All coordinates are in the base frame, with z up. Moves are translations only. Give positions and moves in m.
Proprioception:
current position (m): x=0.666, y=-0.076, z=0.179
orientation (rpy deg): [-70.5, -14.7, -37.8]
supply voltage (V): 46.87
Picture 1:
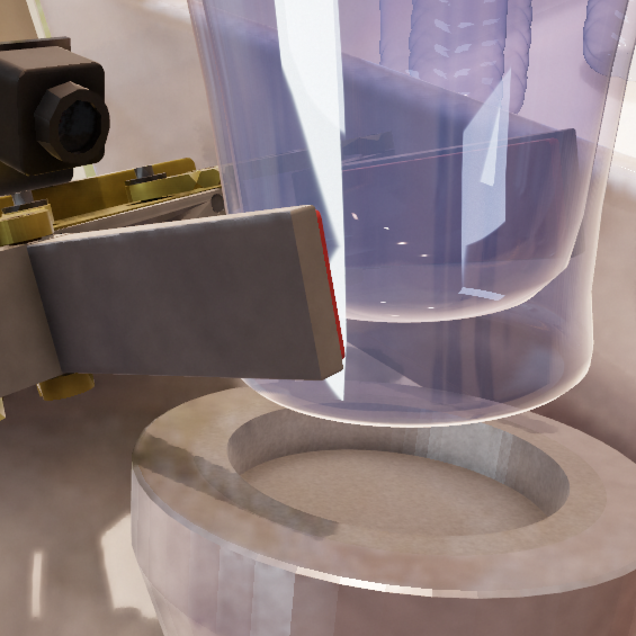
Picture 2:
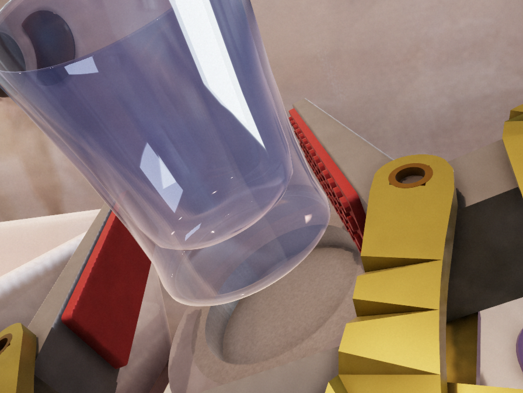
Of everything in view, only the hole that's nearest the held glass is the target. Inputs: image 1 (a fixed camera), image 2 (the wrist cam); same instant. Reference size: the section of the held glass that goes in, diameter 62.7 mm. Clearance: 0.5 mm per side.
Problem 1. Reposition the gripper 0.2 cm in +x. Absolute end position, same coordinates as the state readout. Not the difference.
x=0.668, y=-0.076, z=0.179
